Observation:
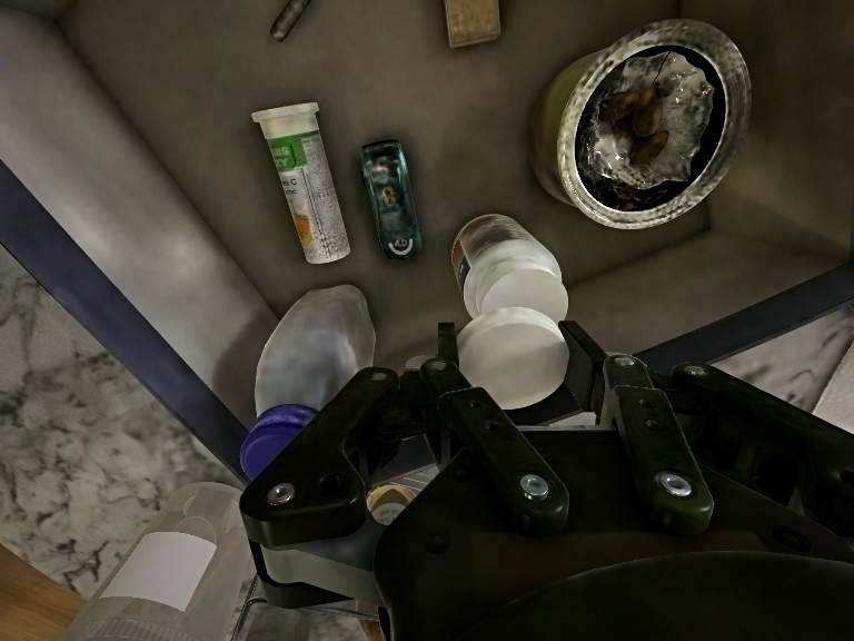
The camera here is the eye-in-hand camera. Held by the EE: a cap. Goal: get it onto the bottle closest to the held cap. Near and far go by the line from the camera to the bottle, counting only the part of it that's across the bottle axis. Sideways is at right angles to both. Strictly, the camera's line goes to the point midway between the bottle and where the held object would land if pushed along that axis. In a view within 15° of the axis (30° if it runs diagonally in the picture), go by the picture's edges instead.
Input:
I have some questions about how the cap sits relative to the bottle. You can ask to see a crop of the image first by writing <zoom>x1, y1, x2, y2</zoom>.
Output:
<zoom>380, 210, 620, 450</zoom>
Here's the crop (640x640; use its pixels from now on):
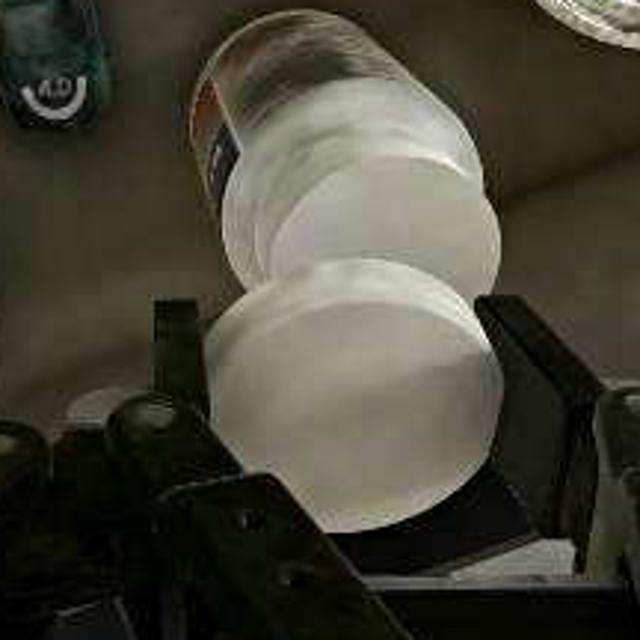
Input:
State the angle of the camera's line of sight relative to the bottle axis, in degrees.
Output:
30°
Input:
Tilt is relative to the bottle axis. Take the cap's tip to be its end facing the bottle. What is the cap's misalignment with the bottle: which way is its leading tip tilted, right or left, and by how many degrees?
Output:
Right, 5 degrees
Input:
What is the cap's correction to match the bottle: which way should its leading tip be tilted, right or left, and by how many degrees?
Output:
Left, 5 degrees
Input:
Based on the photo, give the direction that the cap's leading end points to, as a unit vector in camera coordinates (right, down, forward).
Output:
[0.00, -0.56, 0.83]
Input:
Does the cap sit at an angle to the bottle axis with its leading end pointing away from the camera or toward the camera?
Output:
toward
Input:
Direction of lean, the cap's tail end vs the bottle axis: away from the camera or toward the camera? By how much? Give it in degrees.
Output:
away, 6°
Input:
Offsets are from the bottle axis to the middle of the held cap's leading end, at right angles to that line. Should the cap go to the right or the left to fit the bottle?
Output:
It should go to the right.
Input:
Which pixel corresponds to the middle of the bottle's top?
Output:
(384, 266)
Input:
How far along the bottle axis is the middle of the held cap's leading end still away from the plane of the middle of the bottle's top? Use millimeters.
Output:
23.4 mm
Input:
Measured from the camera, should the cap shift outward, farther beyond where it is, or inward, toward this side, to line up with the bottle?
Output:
Inward
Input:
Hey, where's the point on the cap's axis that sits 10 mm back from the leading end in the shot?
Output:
(348, 424)
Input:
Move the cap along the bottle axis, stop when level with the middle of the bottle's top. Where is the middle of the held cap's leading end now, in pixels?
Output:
(309, 313)
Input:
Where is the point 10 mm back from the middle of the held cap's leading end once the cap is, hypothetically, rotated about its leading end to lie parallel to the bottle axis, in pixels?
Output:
(351, 417)
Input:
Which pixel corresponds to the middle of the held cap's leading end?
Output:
(337, 382)
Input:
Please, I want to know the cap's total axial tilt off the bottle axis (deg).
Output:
7°
